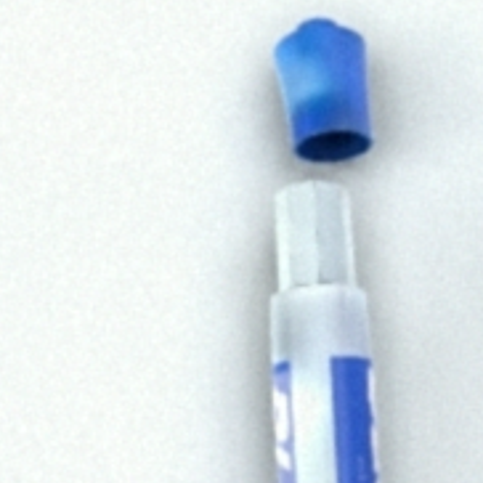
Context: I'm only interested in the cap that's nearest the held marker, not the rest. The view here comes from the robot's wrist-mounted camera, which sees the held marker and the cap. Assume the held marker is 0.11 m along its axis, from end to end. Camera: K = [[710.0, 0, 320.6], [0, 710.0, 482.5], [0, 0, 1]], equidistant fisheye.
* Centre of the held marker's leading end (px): (312,194)
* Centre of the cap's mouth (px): (333,146)
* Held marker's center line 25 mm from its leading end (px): (320,330)
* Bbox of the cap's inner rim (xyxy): [296, 130, 369, 161]
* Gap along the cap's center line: 13 mm
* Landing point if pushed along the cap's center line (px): (304,128)
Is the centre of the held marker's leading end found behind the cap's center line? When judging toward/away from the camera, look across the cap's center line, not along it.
No
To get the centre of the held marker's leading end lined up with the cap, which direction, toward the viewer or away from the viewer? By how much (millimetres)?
Away, 9 mm
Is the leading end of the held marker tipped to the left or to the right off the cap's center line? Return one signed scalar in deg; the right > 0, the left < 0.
3
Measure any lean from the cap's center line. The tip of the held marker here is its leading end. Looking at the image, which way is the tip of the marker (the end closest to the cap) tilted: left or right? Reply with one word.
right
